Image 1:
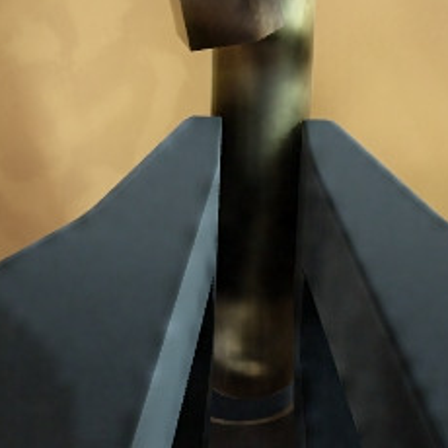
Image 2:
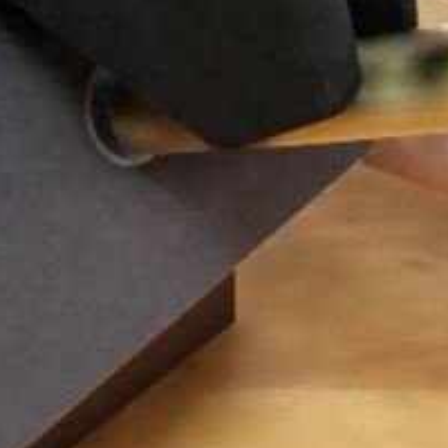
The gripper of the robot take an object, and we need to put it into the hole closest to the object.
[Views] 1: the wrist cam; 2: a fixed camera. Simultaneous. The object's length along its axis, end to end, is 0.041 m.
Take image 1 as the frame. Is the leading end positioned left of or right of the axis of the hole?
Right
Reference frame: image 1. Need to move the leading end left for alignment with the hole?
Yes
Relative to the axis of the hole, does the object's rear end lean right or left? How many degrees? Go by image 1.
0.6° right
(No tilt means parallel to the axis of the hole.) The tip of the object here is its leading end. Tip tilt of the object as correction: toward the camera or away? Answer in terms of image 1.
As correction, the tip should be tilted 4.6° away from the camera.
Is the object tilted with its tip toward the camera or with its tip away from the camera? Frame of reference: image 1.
It's tilted 4.6° with its tip toward the camera.
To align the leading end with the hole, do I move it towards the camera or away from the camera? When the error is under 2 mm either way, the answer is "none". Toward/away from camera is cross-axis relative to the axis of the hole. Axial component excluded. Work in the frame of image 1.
none
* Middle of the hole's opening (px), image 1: [240, 391]
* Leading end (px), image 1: [248, 383]
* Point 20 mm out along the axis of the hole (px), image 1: [242, 198]
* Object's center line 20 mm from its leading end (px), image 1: [252, 180]
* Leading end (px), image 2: [132, 110]
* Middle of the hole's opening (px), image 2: [129, 108]
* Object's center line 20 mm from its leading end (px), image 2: [325, 89]
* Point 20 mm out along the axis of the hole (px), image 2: [313, 69]
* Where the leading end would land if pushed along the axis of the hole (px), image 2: [124, 111]
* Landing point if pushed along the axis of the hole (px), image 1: [248, 392]
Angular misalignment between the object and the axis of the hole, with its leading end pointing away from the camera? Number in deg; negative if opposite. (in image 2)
-1.2
